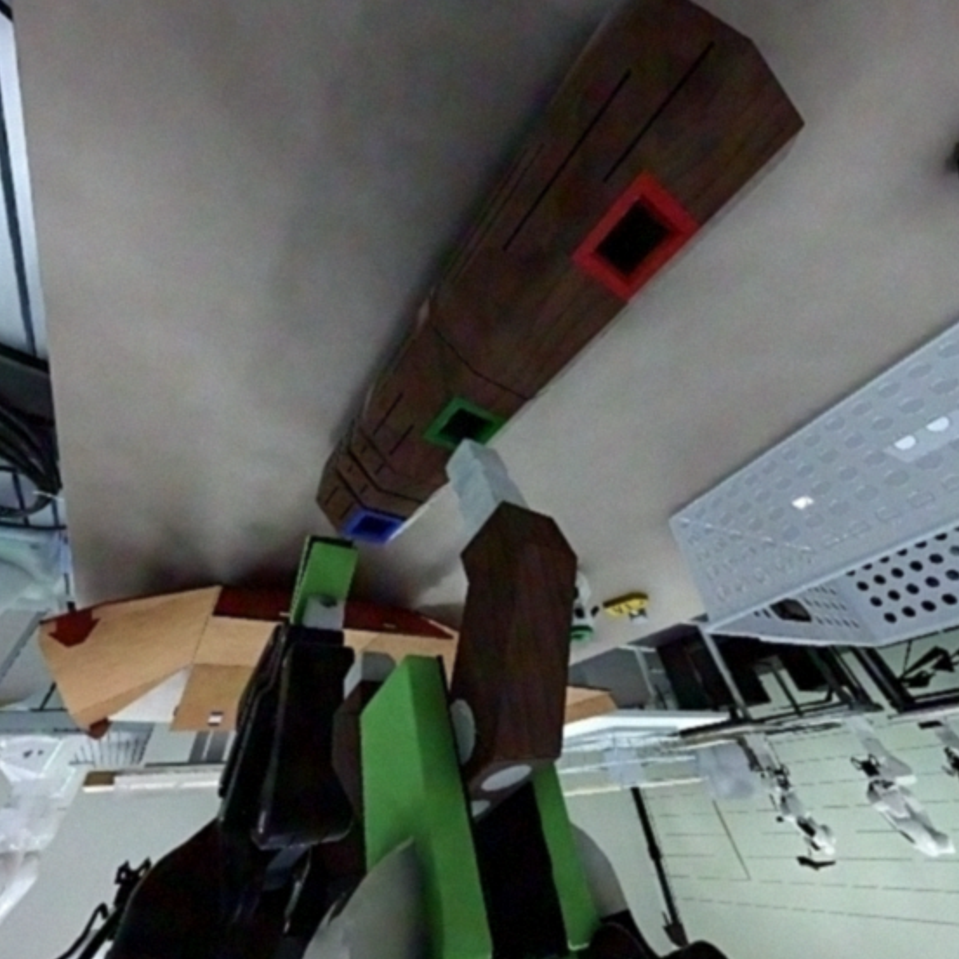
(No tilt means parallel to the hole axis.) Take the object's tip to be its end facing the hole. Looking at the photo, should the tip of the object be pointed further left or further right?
It should be pointed further right.
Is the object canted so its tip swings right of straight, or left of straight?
Left
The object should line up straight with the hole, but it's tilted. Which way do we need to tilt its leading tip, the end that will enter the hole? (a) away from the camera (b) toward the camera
b
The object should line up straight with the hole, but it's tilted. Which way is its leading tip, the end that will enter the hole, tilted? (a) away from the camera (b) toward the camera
a
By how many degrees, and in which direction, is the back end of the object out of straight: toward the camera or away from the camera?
12°, toward the camera
